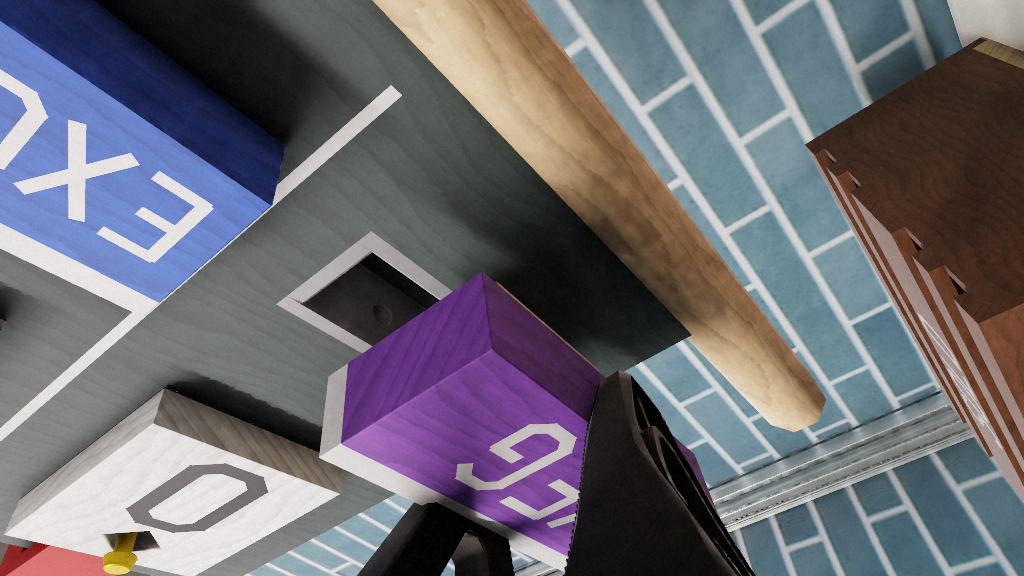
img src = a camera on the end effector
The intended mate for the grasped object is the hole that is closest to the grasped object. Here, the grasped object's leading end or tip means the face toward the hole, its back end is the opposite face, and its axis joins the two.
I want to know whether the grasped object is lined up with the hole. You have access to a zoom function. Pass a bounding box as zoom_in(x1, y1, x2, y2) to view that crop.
zoom_in(180, 6, 750, 576)
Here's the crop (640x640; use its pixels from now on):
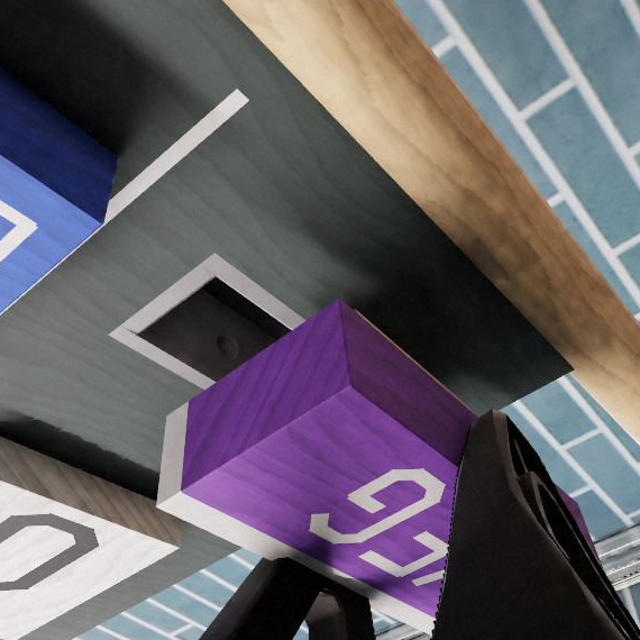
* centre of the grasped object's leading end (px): [383, 379]
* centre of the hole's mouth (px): [259, 360]
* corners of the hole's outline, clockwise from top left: [139, 335], [216, 277], [364, 382], [293, 426]
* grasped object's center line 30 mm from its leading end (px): [408, 515]
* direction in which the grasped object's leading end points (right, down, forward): [-0.13, -0.67, 0.73]
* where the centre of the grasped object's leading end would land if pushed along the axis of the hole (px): [378, 351]
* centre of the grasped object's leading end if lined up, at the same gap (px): [260, 390]
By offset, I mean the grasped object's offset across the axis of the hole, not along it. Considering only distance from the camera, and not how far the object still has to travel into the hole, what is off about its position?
It is too far from the camera
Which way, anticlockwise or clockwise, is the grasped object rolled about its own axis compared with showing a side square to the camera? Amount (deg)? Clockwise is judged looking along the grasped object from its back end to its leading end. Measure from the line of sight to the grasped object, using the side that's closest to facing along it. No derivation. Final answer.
anticlockwise, 30.0°
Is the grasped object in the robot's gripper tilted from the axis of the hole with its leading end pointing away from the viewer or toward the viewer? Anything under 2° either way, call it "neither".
away
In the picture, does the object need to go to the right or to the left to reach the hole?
It needs to go to the left.
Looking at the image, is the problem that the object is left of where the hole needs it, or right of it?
It's right of it.
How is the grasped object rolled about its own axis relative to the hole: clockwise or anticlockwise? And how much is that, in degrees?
clockwise, 0.6°
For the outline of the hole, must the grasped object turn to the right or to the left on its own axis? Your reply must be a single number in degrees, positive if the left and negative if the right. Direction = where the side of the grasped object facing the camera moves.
+0.6
